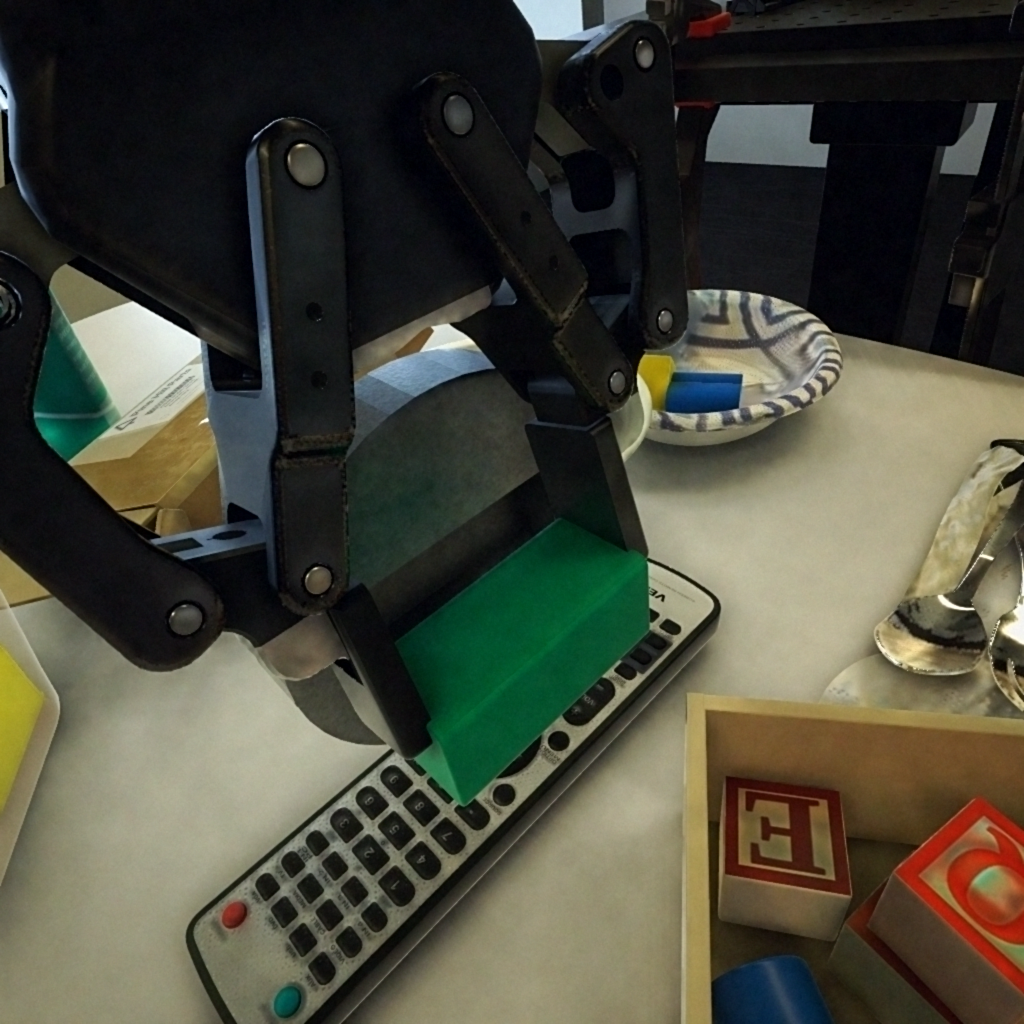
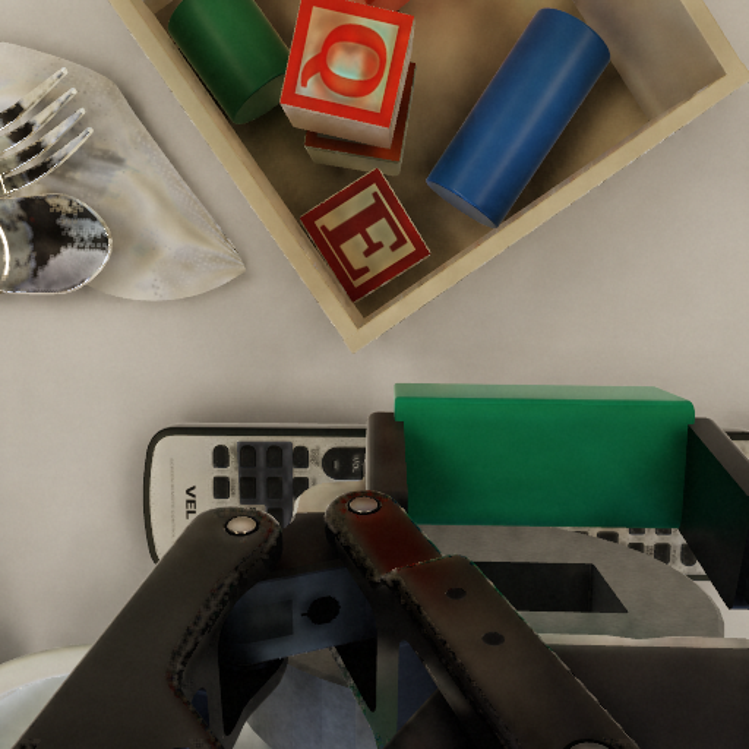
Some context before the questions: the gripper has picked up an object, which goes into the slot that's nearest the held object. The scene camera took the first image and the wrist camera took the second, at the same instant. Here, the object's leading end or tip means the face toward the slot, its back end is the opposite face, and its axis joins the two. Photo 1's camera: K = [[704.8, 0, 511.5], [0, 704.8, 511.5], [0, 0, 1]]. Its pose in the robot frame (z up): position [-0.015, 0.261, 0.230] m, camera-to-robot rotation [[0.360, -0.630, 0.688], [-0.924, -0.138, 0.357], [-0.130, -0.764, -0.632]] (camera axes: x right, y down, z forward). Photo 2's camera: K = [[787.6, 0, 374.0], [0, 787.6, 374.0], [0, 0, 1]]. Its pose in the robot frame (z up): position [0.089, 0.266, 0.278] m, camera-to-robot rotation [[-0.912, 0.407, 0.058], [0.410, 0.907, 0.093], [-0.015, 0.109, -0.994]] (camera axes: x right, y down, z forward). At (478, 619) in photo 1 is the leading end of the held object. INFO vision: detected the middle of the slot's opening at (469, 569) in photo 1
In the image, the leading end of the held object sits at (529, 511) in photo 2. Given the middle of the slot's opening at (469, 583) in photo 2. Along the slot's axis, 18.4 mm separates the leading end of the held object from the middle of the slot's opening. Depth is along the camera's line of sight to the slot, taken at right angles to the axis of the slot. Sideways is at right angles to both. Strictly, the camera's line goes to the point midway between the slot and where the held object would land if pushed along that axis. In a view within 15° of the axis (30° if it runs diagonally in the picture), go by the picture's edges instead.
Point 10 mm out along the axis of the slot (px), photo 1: (495, 586)
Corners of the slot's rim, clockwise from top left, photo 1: (354, 598), (548, 465), (557, 546), (385, 680)
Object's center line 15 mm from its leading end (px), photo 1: (522, 651)
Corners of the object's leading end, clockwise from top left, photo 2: (392, 493), (647, 497), (688, 531), (392, 527)
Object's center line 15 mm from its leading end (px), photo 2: (531, 444)
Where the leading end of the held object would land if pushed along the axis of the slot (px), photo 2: (526, 591)
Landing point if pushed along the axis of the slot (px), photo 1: (430, 583)
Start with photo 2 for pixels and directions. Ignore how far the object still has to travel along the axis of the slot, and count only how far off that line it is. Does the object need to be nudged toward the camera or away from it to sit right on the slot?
Away from it
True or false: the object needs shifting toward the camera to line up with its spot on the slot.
False
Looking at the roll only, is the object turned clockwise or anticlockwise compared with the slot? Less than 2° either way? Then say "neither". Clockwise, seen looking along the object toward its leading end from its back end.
neither
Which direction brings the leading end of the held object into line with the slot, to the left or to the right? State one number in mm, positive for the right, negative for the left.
-12.8
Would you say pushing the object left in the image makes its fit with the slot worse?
No
